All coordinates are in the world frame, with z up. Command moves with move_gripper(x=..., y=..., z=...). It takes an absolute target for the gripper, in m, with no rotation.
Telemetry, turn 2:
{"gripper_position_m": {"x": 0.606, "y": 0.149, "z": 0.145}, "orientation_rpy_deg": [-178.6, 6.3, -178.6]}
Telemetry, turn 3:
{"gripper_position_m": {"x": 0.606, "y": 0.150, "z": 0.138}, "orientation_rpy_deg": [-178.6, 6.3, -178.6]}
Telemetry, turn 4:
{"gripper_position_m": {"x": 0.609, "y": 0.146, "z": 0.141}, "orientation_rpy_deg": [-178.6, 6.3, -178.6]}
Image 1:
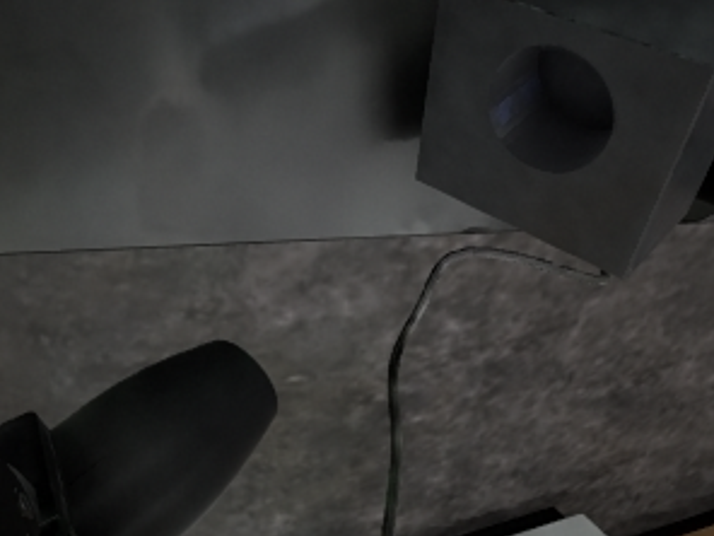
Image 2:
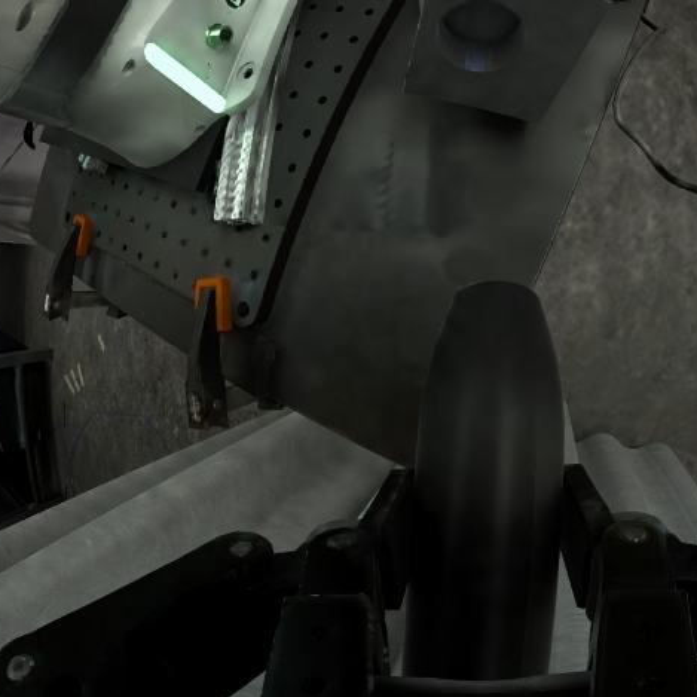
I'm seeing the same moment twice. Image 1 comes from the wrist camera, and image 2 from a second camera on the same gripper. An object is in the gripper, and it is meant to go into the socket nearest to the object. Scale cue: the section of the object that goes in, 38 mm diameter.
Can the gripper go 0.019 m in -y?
move_gripper(x=0.609, y=0.127, z=0.141)
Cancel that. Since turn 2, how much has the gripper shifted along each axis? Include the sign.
{"x": 0.003, "y": -0.003, "z": -0.004}
